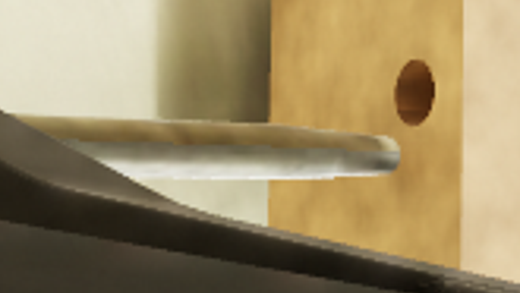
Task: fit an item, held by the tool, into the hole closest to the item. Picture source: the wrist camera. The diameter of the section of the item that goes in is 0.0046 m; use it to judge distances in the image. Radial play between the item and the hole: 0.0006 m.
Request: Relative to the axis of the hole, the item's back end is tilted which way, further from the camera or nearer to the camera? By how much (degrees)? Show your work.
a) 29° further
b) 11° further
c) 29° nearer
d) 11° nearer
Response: If it were straight, the item would be seen about 57° from end-on
It's seen about 46° from end-on
Its back end leans 57 - 46 = 11° nearer to the camera, so its leading end points further from the camera
Answer: d

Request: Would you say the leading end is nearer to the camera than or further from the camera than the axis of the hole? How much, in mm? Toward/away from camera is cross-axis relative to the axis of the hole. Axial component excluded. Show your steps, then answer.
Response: Leading end at (387, 155), hole at (414, 92)
Gap along the axis ≈ 0.7 mm
Pushed straight in, it lands at (394, 155)
Its miss has a component of 16.1 px further from the camera
Scale that way ≈ 6.83 px/mm
Offset = 16.1 / 6.83 = 2.4 mm
Answer: further, 2.4 mm

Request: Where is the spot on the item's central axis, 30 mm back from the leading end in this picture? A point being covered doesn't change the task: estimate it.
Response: (94, 146)

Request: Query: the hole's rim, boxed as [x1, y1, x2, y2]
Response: [394, 59, 434, 126]

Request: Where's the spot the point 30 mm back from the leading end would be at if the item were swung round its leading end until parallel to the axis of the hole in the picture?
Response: (63, 138)

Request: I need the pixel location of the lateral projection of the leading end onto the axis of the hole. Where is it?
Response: (406, 92)

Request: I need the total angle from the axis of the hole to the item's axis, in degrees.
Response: 10°
